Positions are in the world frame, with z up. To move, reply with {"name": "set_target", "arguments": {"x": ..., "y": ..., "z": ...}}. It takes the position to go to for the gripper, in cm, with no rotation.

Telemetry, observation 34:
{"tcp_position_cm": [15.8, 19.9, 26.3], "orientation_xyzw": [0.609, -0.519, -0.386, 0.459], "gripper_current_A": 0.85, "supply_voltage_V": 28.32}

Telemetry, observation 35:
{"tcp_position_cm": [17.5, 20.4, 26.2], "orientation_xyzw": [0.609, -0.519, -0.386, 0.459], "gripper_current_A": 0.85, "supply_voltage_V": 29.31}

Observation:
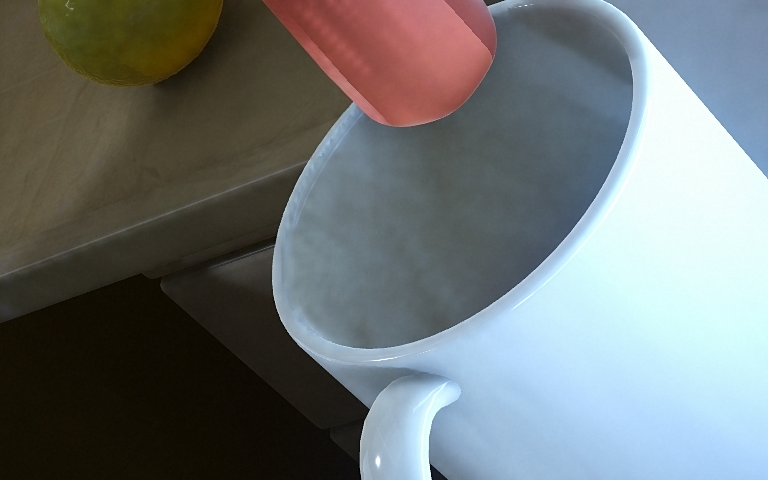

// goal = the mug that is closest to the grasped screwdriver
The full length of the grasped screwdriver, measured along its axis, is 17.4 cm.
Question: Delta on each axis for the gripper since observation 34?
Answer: [1.7, 0.5, -0.1]

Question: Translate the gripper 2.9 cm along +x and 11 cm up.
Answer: {"name": "set_target", "arguments": {"x": 20.4, "y": 20.4, "z": 37.2}}

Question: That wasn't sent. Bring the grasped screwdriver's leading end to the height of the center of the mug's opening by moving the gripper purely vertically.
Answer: {"name": "set_target", "arguments": {"x": 17.5, "y": 20.4, "z": 25.4}}
